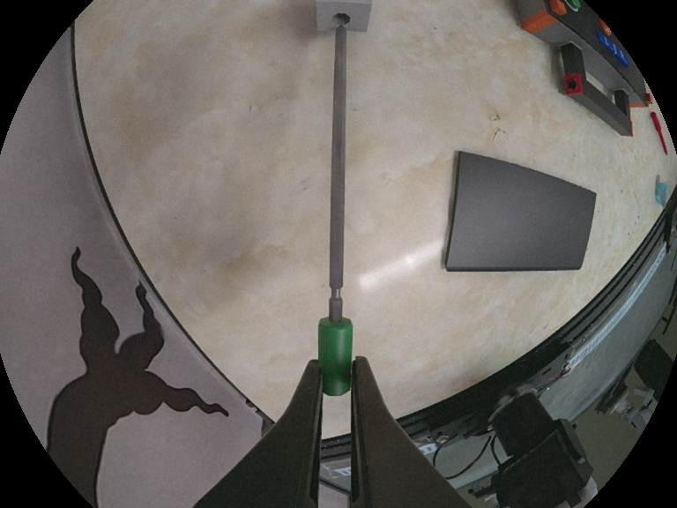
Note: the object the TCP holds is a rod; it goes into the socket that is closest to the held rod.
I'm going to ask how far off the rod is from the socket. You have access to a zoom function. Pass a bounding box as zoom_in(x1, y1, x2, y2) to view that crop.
zoom_in(300, 0, 400, 100)
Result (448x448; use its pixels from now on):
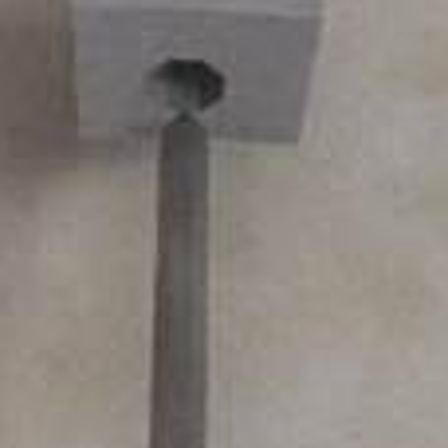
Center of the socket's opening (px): (184, 86)
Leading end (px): (184, 117)
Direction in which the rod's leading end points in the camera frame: [0.02, -1.00, -0.08]
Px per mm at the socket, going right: 9.4
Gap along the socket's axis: 3.6 mm
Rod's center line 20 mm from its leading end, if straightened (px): (181, 239)
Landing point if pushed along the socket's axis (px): (185, 97)

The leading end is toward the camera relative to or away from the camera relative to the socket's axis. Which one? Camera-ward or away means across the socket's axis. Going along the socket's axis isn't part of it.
Away

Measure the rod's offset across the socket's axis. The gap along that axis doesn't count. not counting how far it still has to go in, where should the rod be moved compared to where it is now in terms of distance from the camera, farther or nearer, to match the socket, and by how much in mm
nearer, 1.8 mm
